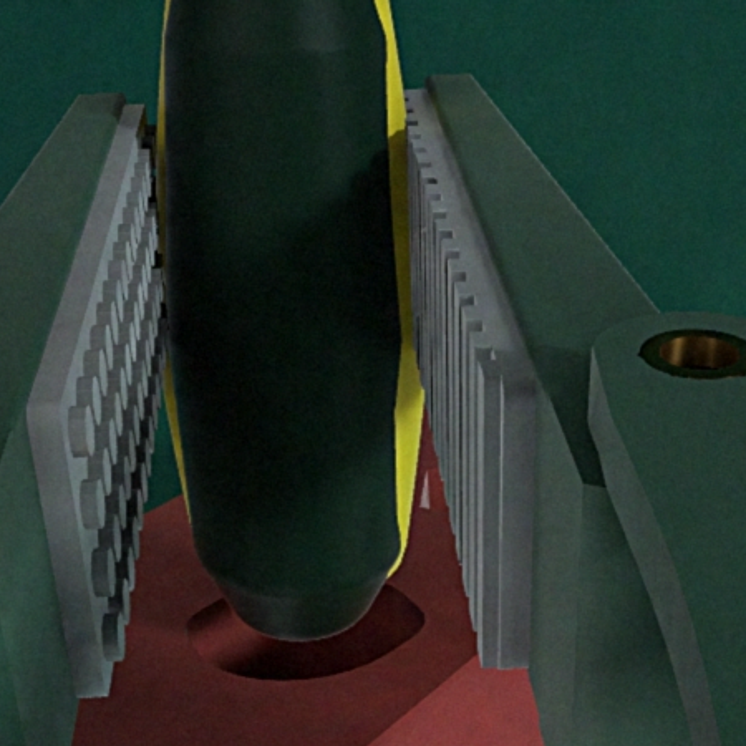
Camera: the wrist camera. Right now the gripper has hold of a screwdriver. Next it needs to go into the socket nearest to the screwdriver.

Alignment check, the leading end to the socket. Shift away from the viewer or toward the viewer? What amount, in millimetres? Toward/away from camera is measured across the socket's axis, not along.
Away, 3.2 mm
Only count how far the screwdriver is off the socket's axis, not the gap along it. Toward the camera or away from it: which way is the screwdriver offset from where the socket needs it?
Toward
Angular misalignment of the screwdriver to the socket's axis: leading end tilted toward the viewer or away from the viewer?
Away
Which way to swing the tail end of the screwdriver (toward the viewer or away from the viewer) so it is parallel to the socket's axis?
Away
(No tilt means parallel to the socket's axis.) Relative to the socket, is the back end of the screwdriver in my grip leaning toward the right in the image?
Yes
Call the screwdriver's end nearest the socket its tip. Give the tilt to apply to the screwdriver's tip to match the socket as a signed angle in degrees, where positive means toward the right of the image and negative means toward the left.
+3.6°
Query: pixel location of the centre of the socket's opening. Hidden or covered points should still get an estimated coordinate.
(304, 622)
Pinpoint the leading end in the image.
(302, 617)
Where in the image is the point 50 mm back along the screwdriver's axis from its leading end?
(285, 175)
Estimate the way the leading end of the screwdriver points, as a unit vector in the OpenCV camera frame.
[0.01, 0.90, 0.44]
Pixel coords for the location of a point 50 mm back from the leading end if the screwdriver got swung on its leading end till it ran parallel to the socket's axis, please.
(252, 169)
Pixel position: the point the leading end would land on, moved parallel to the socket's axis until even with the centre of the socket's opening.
(304, 636)
